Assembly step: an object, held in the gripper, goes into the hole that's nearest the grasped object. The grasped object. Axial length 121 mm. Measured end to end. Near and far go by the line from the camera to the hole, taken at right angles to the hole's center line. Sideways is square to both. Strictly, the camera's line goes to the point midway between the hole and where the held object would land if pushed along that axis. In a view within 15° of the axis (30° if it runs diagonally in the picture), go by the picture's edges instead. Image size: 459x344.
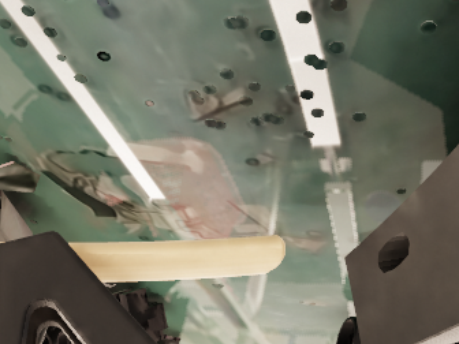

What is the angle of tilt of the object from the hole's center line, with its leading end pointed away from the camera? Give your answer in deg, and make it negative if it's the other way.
0

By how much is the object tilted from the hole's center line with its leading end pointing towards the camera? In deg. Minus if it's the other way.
0

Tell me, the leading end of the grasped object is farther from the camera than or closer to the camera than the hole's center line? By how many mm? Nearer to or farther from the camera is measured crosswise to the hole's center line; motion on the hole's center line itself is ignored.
Farther, 2.4 mm
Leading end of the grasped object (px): [277, 254]
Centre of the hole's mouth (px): [392, 253]
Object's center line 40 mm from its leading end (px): [99, 263]
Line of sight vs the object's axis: 71°
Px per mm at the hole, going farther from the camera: 2.1
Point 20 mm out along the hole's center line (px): [320, 264]
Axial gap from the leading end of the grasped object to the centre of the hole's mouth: 29.5 mm
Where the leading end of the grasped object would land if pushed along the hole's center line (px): [386, 240]
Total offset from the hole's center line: 4.1 mm
